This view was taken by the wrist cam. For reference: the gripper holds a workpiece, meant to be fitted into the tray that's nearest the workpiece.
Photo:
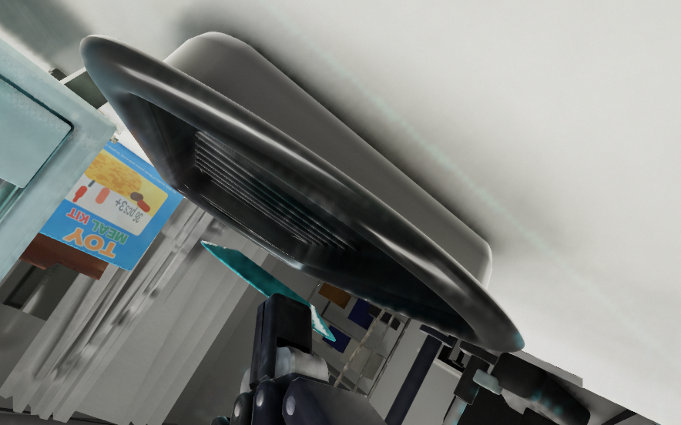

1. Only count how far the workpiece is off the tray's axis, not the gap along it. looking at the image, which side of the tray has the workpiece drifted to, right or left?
right

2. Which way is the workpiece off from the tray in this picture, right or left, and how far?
Right, 23.1 mm

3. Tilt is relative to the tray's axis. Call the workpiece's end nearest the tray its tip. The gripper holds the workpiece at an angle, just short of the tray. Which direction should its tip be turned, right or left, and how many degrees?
Left, 5 degrees

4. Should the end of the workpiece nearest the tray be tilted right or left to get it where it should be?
left
